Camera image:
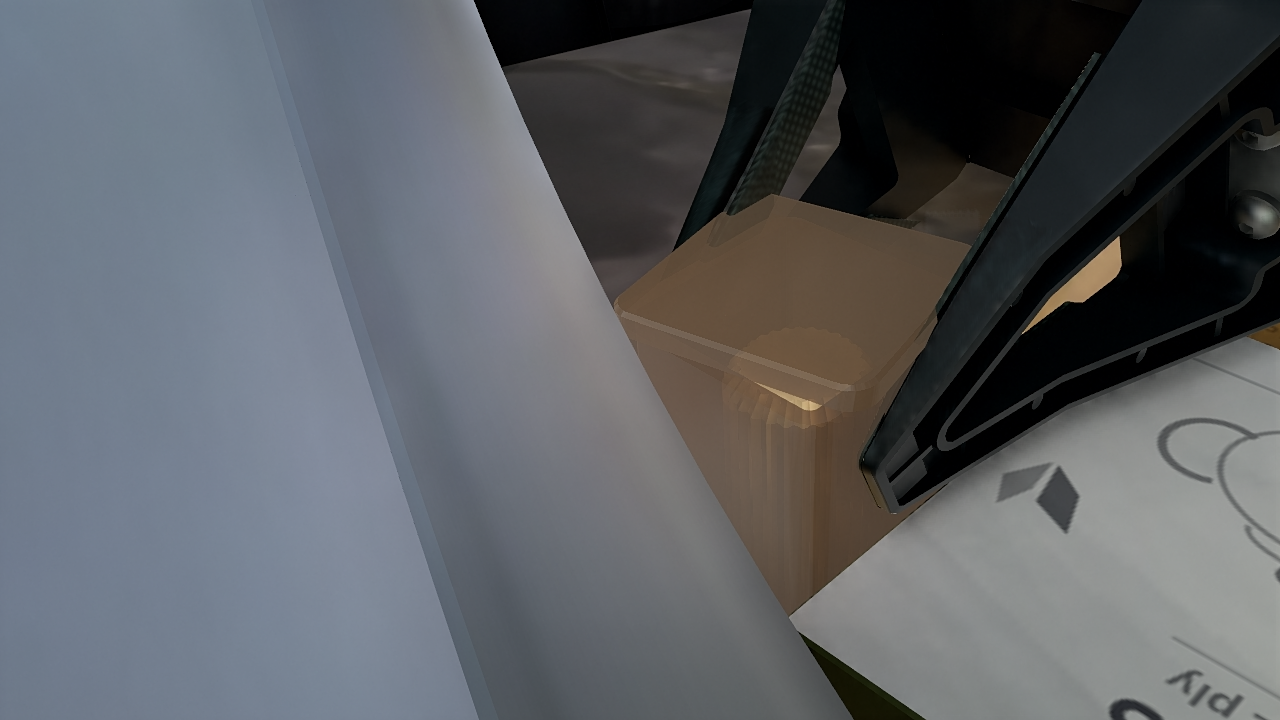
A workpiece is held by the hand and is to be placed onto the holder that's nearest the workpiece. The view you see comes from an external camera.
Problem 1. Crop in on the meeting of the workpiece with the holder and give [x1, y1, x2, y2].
[440, 90, 1070, 720]
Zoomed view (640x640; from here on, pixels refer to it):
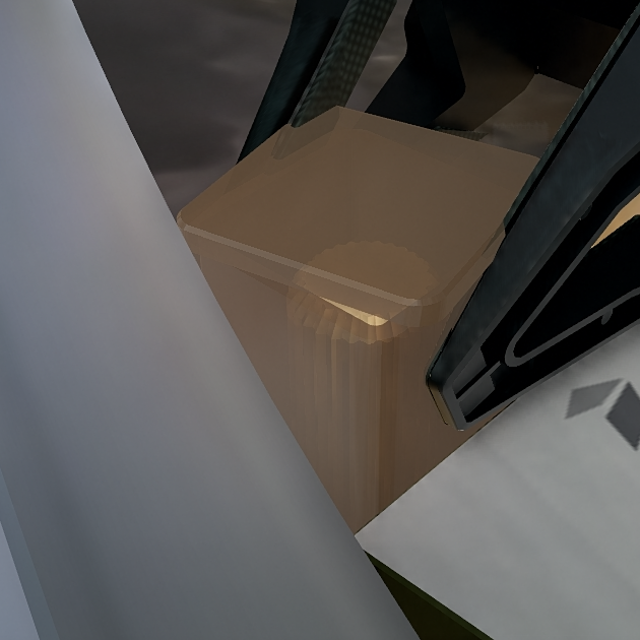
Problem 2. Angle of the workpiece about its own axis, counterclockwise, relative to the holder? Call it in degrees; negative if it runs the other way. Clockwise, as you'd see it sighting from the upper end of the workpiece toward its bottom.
12.3
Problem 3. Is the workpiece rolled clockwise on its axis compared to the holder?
No
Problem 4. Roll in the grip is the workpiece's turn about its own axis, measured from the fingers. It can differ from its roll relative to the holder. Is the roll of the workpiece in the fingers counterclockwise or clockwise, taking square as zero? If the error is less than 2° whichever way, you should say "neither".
Counterclockwise
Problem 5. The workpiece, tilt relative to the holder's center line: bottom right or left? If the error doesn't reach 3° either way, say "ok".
ok
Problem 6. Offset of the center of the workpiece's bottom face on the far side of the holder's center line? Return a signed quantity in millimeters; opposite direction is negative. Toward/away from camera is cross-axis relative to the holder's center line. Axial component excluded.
-1
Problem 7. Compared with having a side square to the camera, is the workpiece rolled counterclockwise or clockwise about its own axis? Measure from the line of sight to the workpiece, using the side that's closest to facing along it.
Clockwise
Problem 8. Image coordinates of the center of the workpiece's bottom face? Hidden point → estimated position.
(365, 213)
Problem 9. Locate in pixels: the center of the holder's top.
(363, 220)
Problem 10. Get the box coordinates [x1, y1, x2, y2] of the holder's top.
[163, 120, 568, 351]
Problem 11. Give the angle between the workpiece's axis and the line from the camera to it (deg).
56.4
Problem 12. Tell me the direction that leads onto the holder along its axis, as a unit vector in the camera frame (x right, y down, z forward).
[0.08, 0.80, 0.59]
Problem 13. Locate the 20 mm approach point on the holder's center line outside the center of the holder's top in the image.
(362, 93)
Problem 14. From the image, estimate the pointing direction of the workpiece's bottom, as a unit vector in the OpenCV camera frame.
[0.07, 0.80, 0.59]
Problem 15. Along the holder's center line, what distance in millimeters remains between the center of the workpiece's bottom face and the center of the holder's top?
2 mm
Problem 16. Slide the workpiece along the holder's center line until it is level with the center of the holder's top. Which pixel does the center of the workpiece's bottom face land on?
(365, 223)
